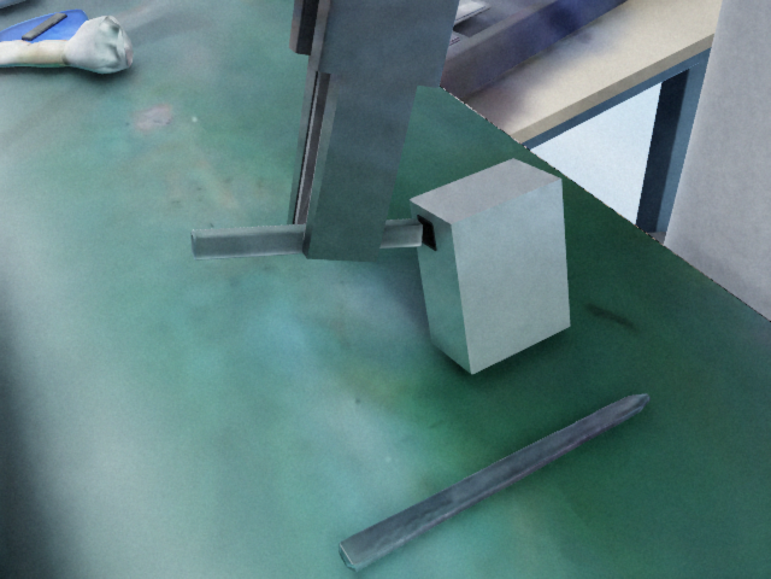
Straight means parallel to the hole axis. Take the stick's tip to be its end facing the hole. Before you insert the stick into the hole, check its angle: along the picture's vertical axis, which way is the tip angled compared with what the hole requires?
Down
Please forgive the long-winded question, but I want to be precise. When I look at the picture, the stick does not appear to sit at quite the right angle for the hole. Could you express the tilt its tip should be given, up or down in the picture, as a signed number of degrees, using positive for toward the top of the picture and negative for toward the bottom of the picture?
+17.6°
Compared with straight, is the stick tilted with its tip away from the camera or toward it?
It's tilted with its tip toward the camera.
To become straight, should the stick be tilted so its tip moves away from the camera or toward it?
It should be tilted so its tip moves away from the camera.
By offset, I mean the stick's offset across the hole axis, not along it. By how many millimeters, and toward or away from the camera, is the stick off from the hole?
1.7 mm away from the camera.
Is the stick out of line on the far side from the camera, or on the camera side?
On the far side from the camera, 1.7 mm.
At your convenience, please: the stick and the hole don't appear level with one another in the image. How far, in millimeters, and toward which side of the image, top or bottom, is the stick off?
Toward the top, 0.9 mm
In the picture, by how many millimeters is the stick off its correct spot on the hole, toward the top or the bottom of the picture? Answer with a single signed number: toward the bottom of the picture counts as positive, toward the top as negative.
-0.9 mm
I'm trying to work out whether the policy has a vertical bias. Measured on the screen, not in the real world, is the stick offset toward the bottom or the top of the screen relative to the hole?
Top
